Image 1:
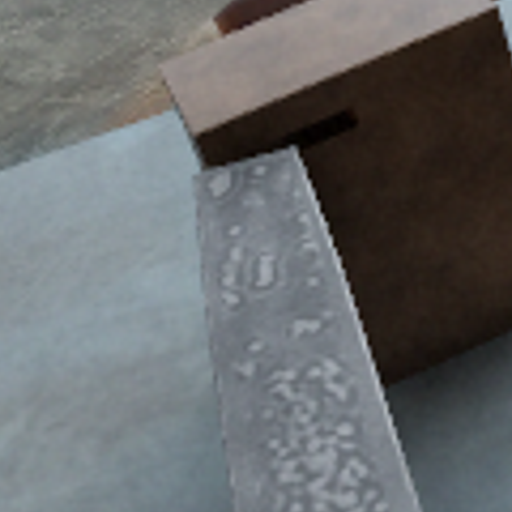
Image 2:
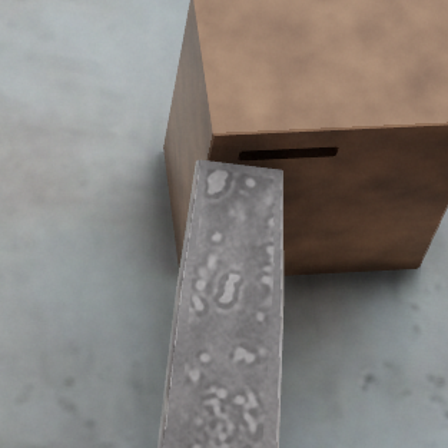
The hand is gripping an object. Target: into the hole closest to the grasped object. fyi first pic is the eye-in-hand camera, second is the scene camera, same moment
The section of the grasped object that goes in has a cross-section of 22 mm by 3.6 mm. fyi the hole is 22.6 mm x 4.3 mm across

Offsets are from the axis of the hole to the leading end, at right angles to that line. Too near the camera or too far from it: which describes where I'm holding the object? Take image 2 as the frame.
Too near the camera.
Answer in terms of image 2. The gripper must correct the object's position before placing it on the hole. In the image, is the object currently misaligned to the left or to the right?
To the left
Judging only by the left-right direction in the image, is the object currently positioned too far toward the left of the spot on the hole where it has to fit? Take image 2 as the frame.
Yes
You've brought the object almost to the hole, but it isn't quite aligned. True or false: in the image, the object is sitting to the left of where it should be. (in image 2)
True
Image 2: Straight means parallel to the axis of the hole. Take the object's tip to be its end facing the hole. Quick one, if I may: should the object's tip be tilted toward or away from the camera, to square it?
Away
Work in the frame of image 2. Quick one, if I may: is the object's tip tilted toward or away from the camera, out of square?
Toward
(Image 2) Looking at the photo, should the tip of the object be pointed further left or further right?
It should be pointed further left.
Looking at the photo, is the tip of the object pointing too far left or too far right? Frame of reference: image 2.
It's pointing too far right.
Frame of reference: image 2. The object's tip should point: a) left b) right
a
